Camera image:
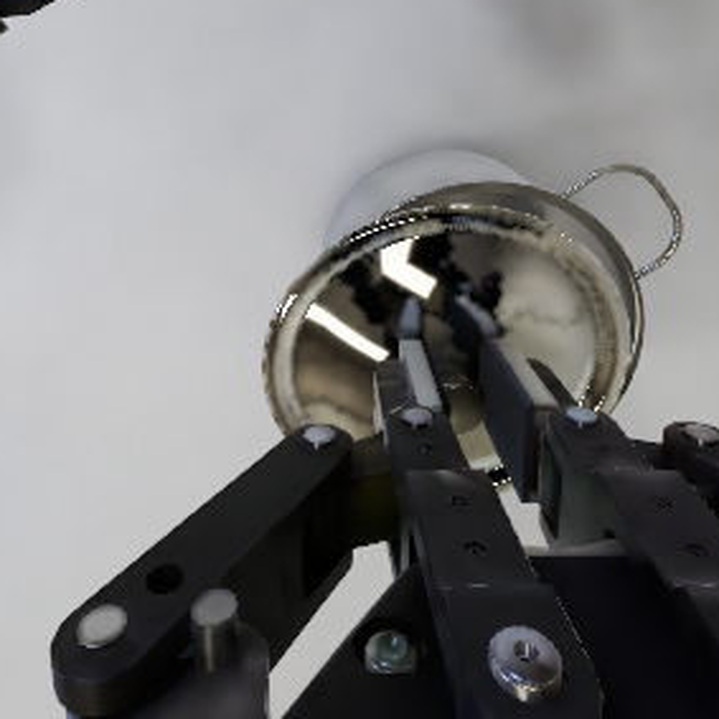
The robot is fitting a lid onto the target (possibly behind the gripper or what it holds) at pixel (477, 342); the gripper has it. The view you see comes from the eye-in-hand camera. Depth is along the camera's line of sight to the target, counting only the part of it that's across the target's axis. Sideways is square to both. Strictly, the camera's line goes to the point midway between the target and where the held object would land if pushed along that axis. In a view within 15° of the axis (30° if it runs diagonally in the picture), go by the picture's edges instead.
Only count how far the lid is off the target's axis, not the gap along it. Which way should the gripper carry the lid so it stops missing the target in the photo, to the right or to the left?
It should carry it to the right.

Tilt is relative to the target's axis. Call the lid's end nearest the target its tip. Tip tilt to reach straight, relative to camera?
7.8° away from the camera.

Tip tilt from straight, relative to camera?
7.8° toward the camera.
